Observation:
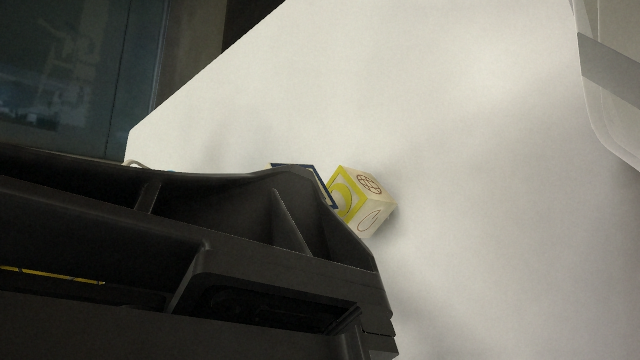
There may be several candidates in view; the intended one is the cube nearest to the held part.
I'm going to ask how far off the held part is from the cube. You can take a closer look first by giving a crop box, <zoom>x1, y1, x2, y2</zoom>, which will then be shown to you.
<zoom>270, 110, 440, 280</zoom>
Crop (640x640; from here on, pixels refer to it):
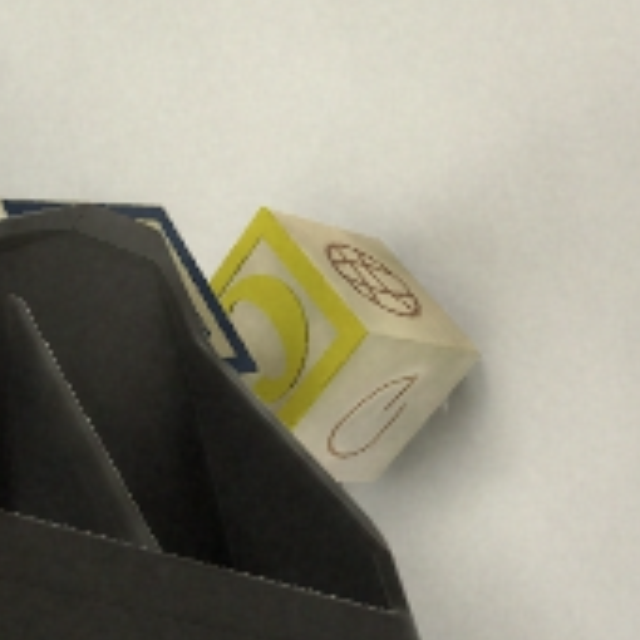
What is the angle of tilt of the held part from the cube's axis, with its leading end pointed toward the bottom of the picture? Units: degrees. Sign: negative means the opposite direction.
-9
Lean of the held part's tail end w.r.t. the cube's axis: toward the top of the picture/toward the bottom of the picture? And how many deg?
down, 9°
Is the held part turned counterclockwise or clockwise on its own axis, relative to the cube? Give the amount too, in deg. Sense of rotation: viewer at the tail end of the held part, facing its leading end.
clockwise, 12°
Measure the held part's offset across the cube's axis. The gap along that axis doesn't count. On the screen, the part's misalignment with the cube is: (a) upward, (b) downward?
(b) downward
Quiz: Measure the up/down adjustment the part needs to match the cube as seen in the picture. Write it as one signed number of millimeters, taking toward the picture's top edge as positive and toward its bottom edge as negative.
+4 mm
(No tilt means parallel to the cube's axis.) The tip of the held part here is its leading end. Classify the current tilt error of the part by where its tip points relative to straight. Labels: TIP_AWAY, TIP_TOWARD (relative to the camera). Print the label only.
TIP_AWAY
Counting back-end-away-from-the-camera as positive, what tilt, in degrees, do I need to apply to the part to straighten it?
5 degrees
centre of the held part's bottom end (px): [152, 348]
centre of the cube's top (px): [256, 338]
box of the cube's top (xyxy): [163, 203, 366, 479]
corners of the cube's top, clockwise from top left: [261, 203], [366, 331], [250, 479], [163, 344]
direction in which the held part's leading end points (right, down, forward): [0.68, -0.01, 0.73]
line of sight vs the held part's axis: 45°
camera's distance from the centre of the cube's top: 17.3 cm
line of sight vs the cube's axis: 44°
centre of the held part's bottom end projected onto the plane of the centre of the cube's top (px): [247, 362]
